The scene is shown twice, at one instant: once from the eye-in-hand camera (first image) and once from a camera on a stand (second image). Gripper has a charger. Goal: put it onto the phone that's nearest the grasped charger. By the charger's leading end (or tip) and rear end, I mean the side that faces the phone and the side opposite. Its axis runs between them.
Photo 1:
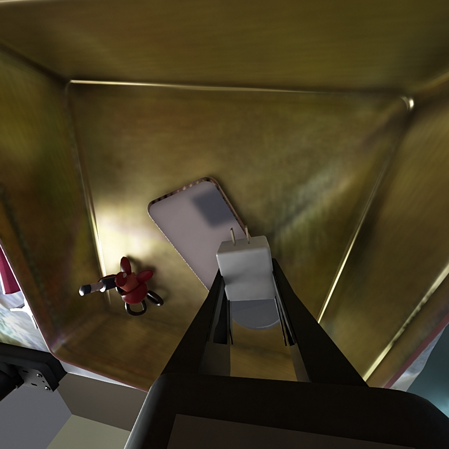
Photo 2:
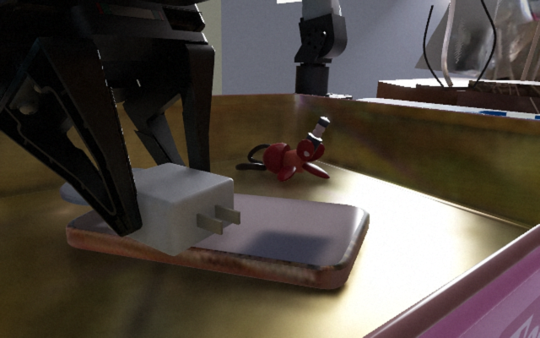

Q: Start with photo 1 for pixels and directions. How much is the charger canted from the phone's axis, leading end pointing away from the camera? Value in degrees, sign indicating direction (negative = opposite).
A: 0

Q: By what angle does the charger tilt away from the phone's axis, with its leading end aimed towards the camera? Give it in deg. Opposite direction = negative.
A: 0
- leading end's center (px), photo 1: x=246, y=260
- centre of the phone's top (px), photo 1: x=215, y=253
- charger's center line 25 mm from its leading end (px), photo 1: x=246, y=277
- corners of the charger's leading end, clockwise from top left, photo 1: x=220, y=241, x=265, y=234, x=272, y=279, x=230, y=282
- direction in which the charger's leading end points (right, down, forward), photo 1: [0.15, -0.29, 0.95]
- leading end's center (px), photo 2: x=172, y=226
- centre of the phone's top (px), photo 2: x=227, y=215
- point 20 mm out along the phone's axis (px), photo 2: x=227, y=181
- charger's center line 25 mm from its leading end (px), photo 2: x=169, y=179
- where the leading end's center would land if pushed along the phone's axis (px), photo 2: x=172, y=230
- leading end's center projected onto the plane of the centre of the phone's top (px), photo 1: x=246, y=259

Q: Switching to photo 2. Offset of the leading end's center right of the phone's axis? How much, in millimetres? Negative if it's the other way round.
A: -28.8

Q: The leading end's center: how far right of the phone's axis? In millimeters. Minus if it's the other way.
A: -28.8
